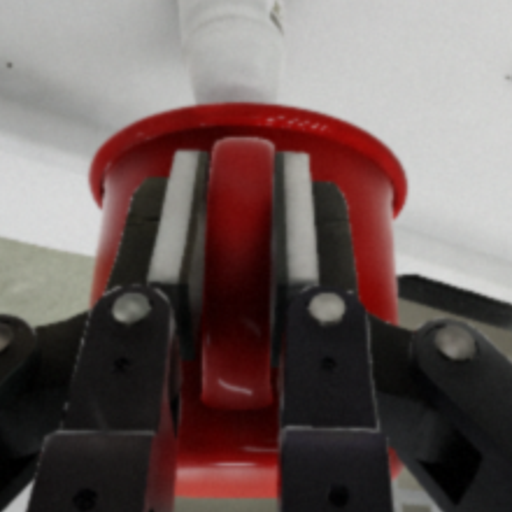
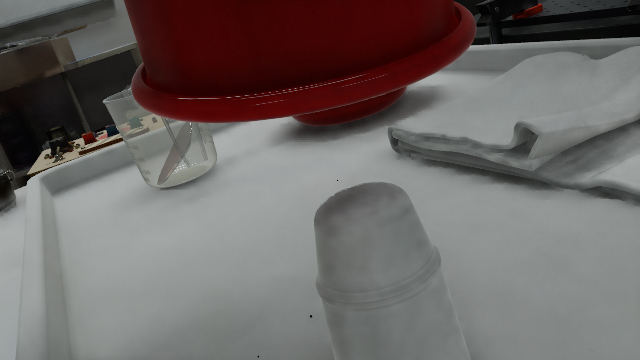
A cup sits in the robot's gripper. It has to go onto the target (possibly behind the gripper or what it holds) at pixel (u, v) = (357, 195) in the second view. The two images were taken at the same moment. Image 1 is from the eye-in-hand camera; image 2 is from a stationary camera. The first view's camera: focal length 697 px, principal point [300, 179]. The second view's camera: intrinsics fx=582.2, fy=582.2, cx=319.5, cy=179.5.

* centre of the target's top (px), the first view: [236, 106]
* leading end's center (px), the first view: [250, 186]
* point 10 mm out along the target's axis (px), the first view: [237, 128]
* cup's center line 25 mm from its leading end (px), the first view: [247, 265]
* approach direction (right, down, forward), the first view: [-0.08, -0.78, 0.62]
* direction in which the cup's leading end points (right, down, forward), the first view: [0.00, -0.87, 0.49]
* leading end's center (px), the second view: [303, 57]
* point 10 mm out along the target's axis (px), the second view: [348, 163]
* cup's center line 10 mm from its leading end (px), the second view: [296, 21]
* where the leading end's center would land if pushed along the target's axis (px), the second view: [342, 191]
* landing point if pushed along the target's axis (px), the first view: [245, 91]
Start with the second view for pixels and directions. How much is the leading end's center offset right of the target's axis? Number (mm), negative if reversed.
-3.9
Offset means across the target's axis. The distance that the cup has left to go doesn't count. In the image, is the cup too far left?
Yes
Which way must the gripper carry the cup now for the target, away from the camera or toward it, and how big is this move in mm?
Toward the camera, 6.8 mm.
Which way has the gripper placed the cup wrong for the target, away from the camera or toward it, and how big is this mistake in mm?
Away from the camera, 6.8 mm.
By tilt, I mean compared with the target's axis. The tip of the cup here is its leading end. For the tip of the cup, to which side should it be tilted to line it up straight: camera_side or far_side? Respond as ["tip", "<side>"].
["tip", "camera_side"]
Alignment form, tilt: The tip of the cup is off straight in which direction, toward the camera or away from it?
The tip is off straight by 9° away from the camera.
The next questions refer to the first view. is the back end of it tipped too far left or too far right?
left
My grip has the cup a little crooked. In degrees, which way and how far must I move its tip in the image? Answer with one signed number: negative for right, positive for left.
4°
